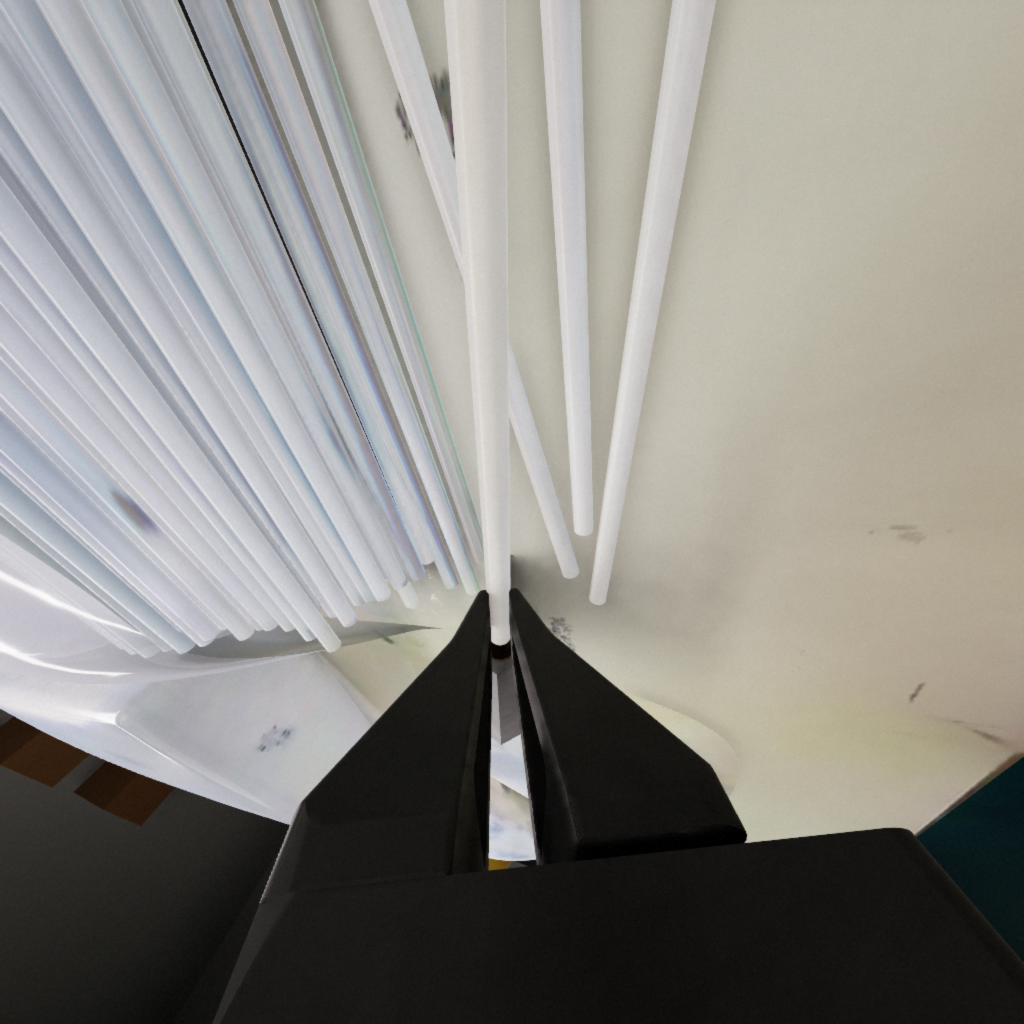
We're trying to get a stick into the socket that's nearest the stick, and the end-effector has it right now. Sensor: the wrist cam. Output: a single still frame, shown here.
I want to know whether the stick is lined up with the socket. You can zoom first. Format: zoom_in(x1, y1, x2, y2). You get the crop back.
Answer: zoom_in(450, 590, 550, 690)
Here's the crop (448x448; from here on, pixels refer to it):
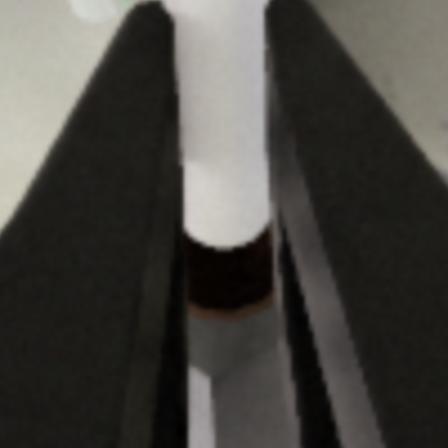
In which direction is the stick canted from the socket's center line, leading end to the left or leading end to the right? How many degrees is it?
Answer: 0°
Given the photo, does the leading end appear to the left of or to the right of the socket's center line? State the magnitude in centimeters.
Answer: 0.02 cm right
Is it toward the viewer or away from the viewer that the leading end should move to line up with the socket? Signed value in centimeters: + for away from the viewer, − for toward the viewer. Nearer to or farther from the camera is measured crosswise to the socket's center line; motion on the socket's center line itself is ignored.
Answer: -0.16
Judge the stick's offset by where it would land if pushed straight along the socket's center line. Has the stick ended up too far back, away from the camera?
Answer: Yes
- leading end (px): (225,208)
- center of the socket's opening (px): (224,247)
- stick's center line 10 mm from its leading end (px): (222,134)
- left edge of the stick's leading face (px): (178,210)
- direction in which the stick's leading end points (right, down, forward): [0.00, 0.80, 0.60]
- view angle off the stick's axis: 33°
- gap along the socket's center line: 0.31 cm
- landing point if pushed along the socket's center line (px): (226,229)
